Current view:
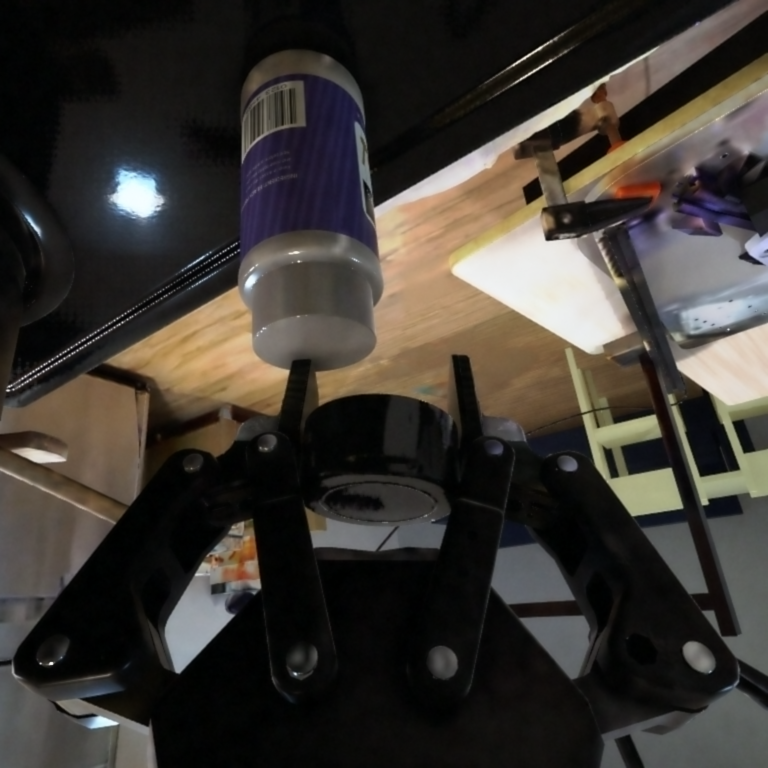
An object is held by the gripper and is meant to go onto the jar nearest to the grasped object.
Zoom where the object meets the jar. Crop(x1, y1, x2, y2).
crop(120, 120, 580, 580)
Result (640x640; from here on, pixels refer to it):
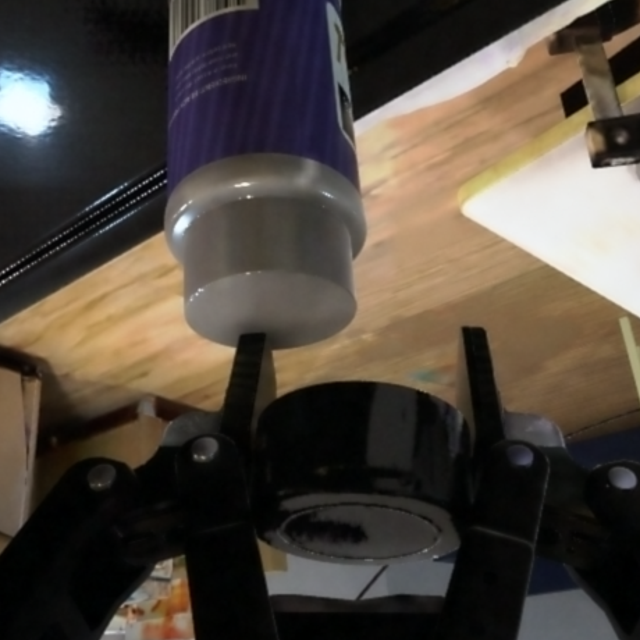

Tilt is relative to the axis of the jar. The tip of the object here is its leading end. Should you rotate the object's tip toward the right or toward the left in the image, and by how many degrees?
Toward the left, 8°

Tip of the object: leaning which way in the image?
Right
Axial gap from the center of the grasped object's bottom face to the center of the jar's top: 29.8 mm
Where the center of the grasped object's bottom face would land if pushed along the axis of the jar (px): x=350, y=310
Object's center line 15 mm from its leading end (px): x=360, y=502
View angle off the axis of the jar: 63°

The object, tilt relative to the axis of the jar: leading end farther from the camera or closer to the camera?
Farther
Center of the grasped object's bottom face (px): x=363, y=435
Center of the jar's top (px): x=272, y=315

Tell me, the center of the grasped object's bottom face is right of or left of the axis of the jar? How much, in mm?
17.8 mm right

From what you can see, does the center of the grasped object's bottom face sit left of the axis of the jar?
No
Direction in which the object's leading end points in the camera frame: [0.03, -0.84, 0.54]
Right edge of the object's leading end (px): x=468, y=439
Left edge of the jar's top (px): x=184, y=321
